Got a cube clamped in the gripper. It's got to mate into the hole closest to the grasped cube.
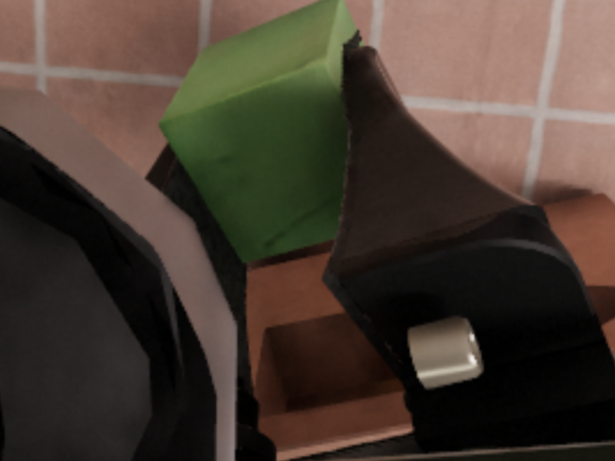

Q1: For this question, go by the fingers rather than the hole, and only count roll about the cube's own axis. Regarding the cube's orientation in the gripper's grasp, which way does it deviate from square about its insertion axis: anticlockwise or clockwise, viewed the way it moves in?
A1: Clockwise

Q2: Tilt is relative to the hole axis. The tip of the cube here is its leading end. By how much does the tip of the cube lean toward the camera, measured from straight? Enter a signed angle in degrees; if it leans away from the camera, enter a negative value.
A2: -13°

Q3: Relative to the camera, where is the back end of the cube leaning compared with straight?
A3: Toward the camera

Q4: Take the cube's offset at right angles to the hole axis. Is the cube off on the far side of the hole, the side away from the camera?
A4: Yes

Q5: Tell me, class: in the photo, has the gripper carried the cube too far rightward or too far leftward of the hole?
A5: It has carried it too far rightward.

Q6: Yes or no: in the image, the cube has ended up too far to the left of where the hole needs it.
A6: No

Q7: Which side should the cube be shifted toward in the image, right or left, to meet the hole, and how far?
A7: Left, 7.8 mm

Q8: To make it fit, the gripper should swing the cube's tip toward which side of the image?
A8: Left

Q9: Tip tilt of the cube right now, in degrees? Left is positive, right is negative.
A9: -12°

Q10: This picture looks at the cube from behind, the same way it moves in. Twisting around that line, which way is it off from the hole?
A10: Clockwise.
